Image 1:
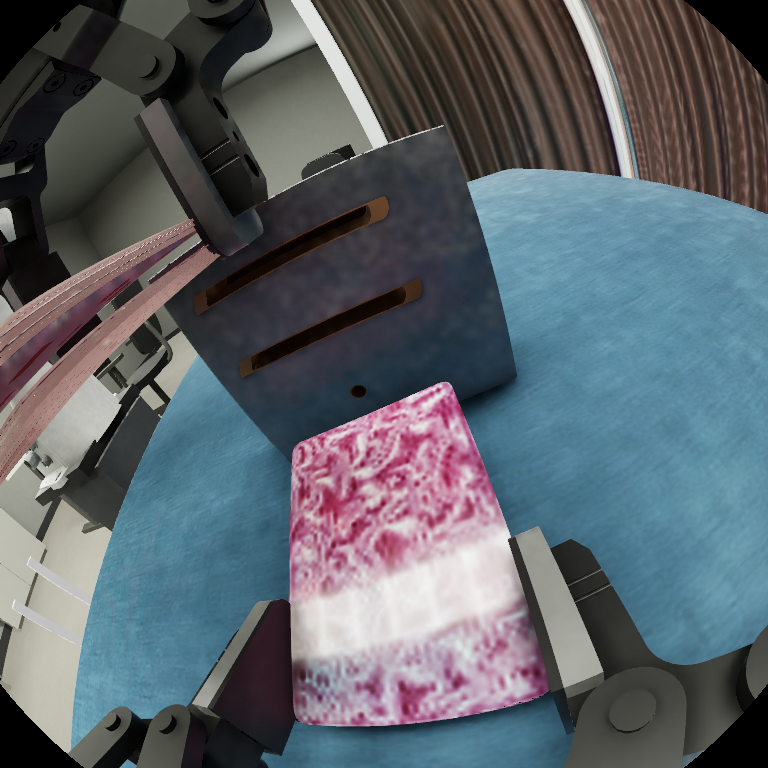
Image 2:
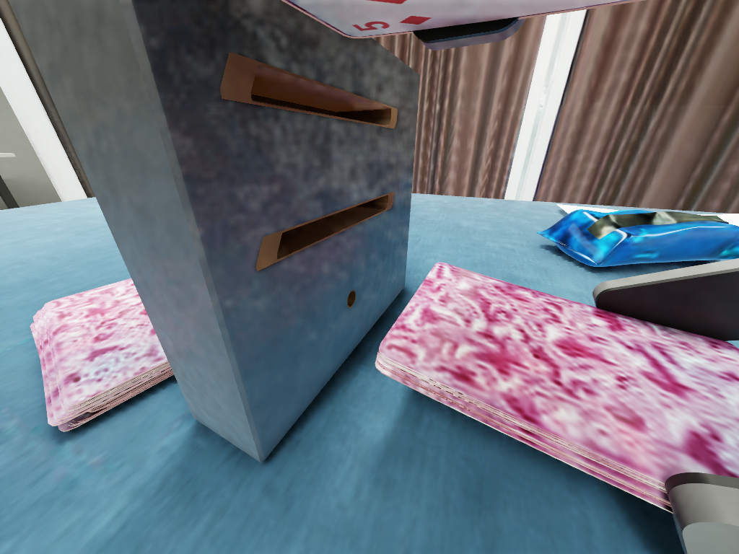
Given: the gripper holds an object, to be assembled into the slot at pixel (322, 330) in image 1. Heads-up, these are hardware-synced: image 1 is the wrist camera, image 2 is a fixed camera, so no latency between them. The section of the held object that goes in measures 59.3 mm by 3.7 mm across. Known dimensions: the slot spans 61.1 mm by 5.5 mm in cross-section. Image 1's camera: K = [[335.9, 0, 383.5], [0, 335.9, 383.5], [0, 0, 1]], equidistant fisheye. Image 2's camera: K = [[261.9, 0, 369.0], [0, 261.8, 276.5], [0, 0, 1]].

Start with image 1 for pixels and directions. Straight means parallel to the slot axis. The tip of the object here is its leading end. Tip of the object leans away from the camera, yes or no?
No
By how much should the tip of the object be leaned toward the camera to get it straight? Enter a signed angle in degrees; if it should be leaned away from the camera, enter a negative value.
-5°
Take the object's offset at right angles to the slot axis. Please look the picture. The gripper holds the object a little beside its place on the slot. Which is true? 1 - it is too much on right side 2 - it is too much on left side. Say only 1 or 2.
1
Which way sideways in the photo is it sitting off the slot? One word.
right
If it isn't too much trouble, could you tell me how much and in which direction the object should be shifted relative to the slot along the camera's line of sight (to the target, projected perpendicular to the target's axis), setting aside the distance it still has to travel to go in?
21 mm toward the camera
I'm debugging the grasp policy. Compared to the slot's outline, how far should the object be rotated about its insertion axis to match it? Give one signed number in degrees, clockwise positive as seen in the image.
3°
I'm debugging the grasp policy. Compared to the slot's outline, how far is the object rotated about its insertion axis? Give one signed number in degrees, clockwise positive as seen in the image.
-3°
